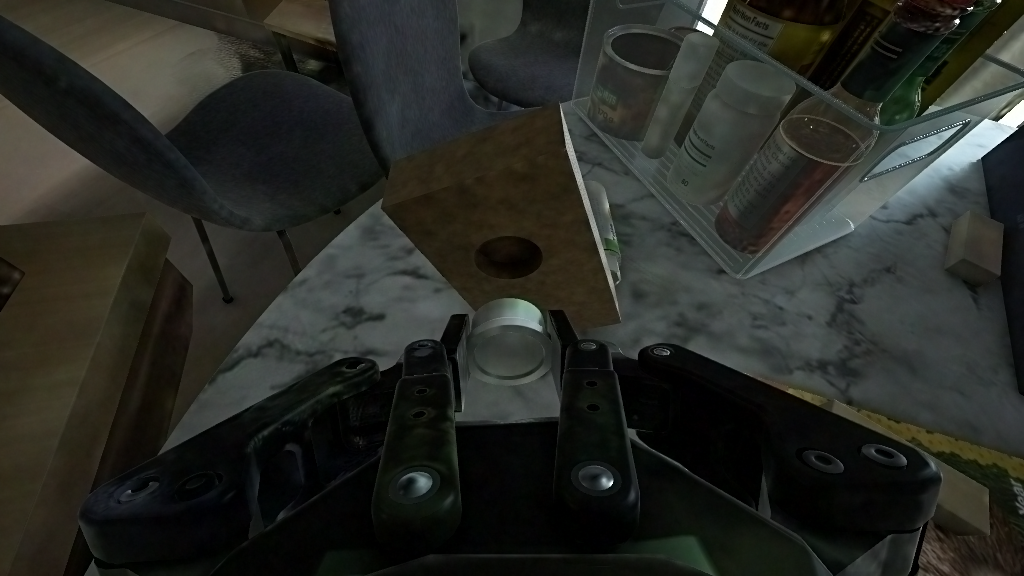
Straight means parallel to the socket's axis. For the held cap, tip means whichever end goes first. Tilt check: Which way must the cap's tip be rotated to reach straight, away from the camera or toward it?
The tip must be rotated 16° toward the camera.

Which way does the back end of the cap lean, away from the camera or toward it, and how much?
Toward the camera, 16 degrees.

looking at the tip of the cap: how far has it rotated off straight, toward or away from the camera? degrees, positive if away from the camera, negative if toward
+16°
